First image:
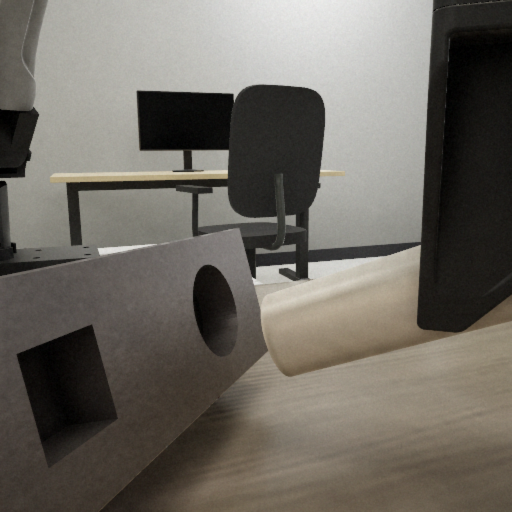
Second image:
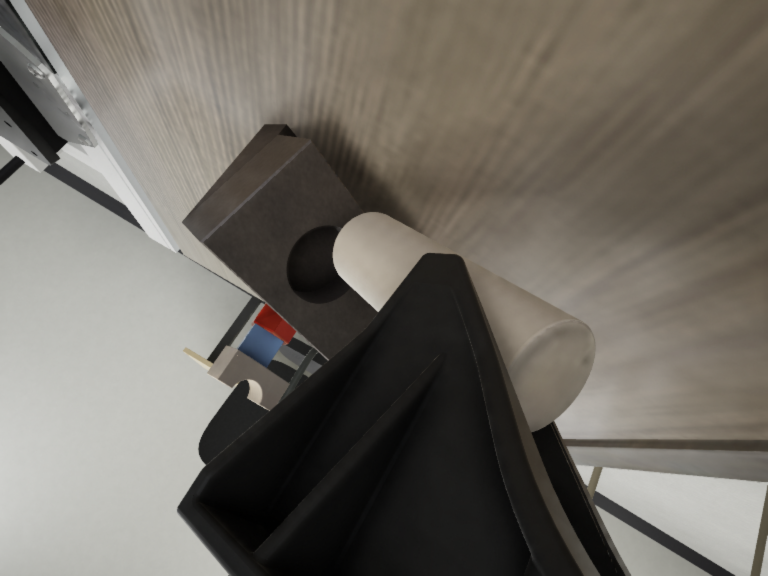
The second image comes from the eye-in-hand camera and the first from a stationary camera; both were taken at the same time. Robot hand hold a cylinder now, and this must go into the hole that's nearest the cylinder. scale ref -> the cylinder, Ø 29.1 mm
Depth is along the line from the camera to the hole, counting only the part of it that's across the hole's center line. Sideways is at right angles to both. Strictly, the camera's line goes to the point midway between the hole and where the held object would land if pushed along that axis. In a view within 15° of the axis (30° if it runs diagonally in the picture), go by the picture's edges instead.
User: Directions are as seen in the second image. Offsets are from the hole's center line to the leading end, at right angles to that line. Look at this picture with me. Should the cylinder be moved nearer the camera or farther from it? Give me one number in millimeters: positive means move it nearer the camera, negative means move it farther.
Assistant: +2 mm

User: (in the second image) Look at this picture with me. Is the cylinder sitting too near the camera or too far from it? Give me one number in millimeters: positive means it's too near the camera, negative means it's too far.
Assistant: -2 mm

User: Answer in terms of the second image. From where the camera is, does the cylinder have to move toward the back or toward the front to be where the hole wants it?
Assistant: front

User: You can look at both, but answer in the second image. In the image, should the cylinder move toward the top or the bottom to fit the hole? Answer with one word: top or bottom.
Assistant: bottom

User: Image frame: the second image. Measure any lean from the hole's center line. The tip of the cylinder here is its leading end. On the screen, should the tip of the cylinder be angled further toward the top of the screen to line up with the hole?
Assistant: No

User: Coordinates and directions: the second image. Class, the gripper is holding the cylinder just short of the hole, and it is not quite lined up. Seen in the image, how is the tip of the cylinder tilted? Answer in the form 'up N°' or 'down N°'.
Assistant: up 5°

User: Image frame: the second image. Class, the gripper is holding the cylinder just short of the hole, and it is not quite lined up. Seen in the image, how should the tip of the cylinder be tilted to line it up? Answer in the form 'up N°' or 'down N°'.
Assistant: down 5°
